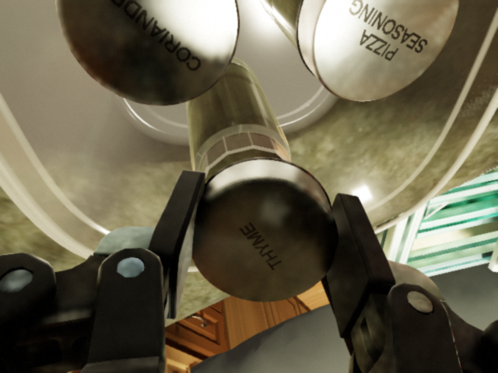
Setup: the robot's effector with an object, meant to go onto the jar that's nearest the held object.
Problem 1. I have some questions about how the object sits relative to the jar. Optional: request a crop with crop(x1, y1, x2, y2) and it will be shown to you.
crop(160, 40, 420, 300)
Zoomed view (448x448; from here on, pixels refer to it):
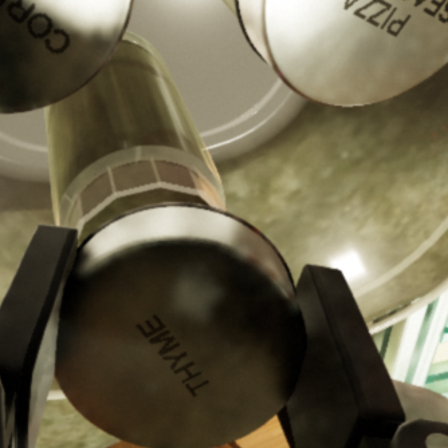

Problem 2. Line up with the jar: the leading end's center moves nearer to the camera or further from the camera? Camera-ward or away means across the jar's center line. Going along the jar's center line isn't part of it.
further

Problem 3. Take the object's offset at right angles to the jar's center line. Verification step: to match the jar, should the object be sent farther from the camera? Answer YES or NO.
YES

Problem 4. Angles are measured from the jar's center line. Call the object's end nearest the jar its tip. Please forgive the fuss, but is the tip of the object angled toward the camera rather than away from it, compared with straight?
No

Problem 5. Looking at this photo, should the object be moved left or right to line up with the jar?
It should be moved left.

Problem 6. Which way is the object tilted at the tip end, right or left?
Right
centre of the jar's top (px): (151,252)
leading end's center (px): (176,312)
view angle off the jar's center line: 43°
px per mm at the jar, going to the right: 4.5
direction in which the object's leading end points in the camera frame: [0.05, -0.42, 0.91]
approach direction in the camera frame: [-0.18, -0.65, 0.73]
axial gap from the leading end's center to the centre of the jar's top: 22 mm
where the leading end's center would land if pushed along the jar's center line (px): (154,237)
